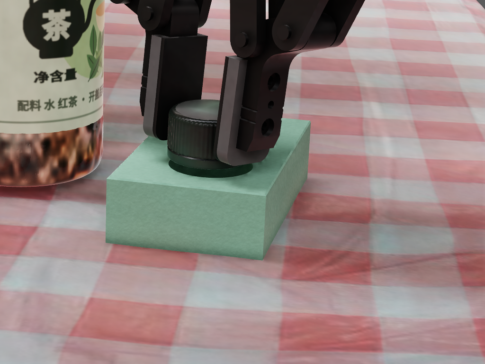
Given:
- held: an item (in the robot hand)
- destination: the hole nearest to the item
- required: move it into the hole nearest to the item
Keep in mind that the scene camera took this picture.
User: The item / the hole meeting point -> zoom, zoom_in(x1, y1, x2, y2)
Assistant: zoom_in(130, 50, 300, 220)
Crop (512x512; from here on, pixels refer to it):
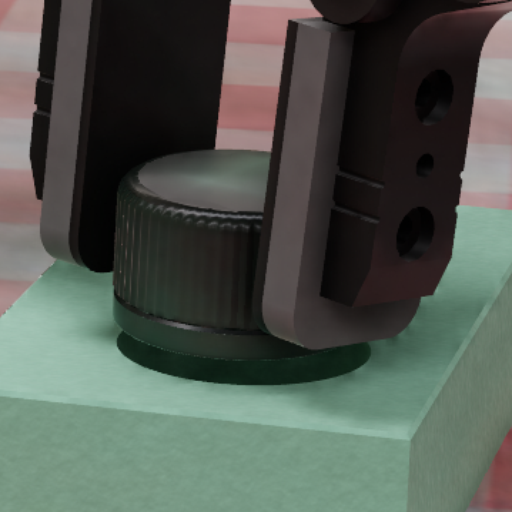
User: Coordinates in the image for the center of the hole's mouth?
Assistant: (244, 346)
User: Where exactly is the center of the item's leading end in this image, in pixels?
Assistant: (237, 320)
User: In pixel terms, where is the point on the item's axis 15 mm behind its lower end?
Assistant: (242, 200)
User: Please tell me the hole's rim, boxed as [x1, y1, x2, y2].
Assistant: [116, 308, 371, 385]
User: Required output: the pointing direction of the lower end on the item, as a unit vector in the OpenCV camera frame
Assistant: [-0.05, 0.94, 0.33]
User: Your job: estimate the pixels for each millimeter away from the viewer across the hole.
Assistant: 2.5
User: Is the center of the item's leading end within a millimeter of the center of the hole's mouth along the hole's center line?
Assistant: no
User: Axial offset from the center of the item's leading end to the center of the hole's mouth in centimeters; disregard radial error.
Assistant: 0.36 cm
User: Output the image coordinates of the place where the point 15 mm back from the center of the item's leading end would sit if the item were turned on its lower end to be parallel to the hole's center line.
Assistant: (241, 199)
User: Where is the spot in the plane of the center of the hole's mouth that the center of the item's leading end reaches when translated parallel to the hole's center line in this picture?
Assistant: (235, 349)
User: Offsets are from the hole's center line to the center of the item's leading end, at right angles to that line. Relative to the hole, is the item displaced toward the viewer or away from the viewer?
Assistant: Toward the viewer
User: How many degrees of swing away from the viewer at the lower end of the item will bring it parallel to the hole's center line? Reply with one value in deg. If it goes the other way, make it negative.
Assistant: -1
